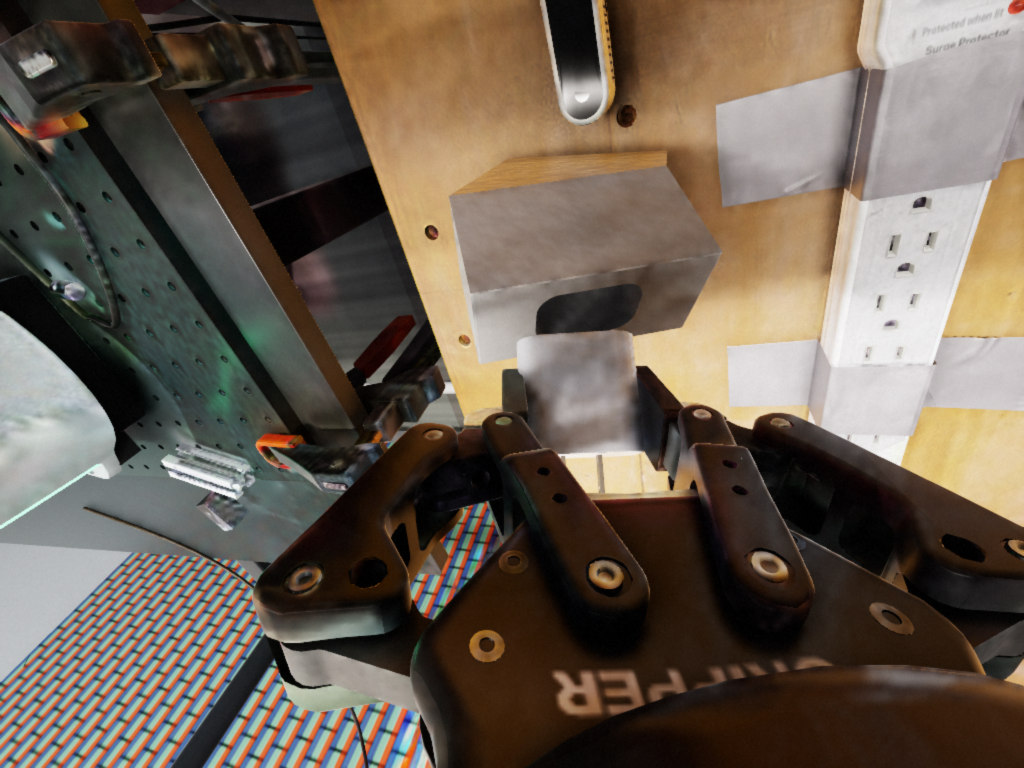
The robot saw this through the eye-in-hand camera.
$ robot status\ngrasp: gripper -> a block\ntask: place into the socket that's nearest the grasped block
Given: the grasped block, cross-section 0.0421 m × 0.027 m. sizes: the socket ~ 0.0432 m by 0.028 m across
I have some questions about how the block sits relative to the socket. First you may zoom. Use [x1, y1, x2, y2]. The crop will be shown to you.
[400, 230, 740, 570]
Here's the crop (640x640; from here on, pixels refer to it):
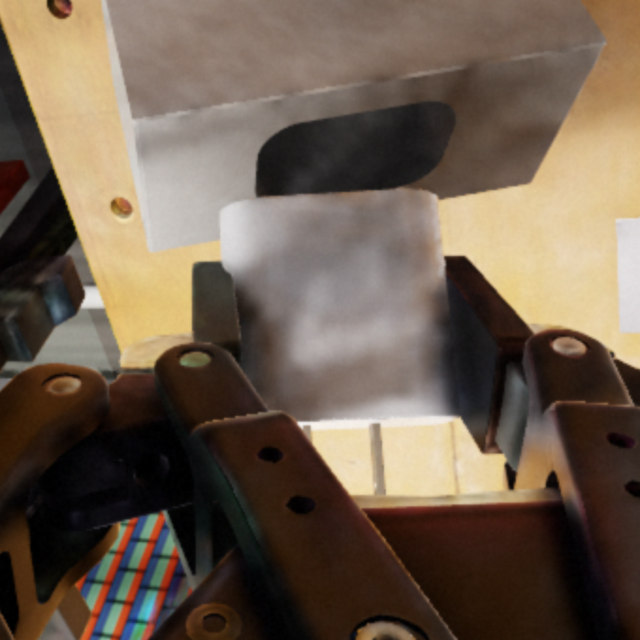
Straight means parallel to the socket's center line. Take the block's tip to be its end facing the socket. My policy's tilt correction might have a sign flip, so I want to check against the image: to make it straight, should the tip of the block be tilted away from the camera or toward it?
The tip should be tilted away from the camera.
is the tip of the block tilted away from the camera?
no
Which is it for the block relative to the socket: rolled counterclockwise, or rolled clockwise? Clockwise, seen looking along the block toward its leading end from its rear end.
Counterclockwise
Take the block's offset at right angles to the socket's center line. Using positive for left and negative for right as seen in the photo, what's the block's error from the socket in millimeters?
+9.3 mm
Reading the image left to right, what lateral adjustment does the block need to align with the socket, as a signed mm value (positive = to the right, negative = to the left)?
+9.3 mm
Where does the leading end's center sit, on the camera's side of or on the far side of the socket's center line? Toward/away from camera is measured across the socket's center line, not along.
Camera's side
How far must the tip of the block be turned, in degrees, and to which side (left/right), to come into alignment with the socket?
15 degrees, left
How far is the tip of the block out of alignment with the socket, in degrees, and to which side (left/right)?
15 degrees, right
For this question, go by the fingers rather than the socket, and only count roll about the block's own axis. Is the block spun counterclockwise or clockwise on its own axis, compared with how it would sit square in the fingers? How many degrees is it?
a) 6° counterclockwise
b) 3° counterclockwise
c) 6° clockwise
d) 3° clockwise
a
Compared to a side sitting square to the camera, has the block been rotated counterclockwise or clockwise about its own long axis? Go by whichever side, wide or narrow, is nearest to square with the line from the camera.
Clockwise
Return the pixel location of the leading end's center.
(326, 215)
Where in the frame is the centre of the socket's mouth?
(353, 157)
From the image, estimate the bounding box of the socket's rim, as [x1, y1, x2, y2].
[255, 101, 456, 206]
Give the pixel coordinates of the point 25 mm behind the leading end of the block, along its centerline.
(334, 338)
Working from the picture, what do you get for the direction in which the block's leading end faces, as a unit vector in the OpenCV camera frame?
[-0.03, -0.97, 0.22]
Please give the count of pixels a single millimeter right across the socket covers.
4.8
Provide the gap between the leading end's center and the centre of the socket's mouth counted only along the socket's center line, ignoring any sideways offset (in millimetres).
15.7
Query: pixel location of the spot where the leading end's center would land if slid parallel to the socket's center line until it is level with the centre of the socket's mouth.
(305, 155)
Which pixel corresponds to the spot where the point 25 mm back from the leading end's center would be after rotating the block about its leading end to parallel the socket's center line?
(364, 323)
